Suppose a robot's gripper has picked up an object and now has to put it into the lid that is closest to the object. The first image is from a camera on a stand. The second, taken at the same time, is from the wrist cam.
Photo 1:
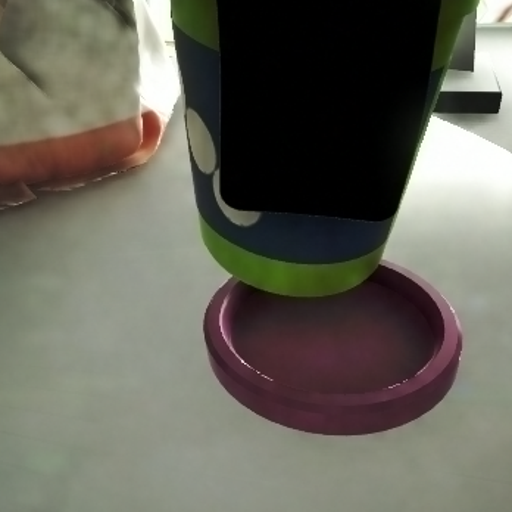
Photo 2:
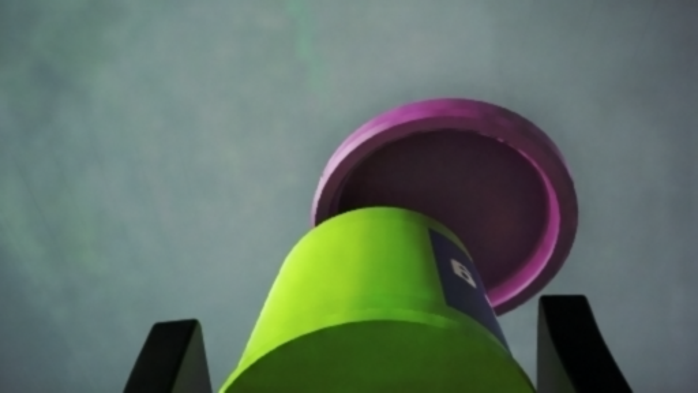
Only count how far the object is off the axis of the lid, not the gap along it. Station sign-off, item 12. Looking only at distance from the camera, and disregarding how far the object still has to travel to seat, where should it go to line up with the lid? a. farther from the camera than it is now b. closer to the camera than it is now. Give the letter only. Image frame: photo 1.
b
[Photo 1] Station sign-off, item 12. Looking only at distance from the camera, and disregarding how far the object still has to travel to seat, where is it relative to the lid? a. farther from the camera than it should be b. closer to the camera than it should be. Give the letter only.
a
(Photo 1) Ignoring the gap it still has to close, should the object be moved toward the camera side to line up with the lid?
Yes
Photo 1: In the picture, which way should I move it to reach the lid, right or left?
right
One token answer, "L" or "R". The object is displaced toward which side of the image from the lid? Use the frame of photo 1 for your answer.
L
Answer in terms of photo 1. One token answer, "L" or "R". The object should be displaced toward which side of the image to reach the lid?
R
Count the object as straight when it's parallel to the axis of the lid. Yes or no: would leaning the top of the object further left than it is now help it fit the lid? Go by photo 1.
yes
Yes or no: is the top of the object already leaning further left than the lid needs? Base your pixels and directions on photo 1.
no
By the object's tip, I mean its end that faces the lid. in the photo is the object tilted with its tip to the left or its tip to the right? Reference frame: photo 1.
left
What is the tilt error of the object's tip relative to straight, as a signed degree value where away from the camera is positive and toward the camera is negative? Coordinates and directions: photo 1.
+6.4°
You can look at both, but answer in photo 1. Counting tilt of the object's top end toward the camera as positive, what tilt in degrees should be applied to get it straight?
-6.4°
